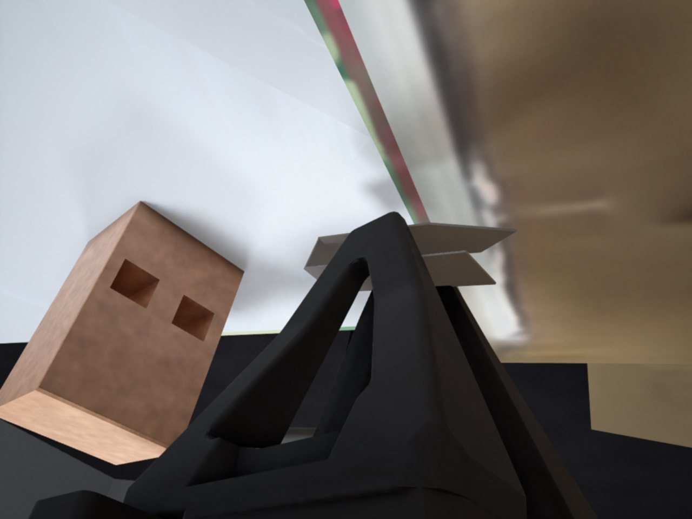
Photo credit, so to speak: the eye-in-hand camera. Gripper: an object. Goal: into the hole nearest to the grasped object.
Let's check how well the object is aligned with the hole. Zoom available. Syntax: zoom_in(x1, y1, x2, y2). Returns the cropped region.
zoom_in(100, 160, 400, 460)
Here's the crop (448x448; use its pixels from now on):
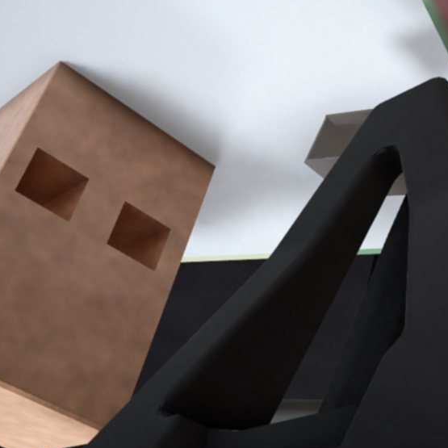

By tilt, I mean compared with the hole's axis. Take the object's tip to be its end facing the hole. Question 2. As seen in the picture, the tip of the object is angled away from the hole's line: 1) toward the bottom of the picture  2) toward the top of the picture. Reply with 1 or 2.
2

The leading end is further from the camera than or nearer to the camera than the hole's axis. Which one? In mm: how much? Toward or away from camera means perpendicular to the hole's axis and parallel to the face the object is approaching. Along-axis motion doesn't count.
Further, 2.6 mm

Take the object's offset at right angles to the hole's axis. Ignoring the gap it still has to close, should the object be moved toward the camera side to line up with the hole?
Yes

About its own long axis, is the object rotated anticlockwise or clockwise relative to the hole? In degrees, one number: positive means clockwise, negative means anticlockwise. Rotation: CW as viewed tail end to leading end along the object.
0

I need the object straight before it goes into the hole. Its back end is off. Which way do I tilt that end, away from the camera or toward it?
Away from the camera.

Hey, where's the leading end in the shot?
(336, 156)

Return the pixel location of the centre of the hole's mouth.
(139, 236)

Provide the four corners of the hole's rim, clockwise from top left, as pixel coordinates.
(125, 200), (170, 229), (154, 271), (106, 243)

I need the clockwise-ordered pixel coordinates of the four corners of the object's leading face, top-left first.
(326, 114), (368, 151), (347, 198), (302, 162)

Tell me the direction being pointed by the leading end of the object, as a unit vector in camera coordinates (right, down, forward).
[-0.67, 0.06, 0.74]

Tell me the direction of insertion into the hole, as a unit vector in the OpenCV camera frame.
[-0.71, 0.31, 0.64]

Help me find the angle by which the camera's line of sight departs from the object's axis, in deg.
40 deg

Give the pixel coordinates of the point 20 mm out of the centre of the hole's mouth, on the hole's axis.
(190, 212)

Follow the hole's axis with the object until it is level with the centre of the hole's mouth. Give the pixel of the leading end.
(152, 239)

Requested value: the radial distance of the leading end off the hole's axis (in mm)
3.2 mm
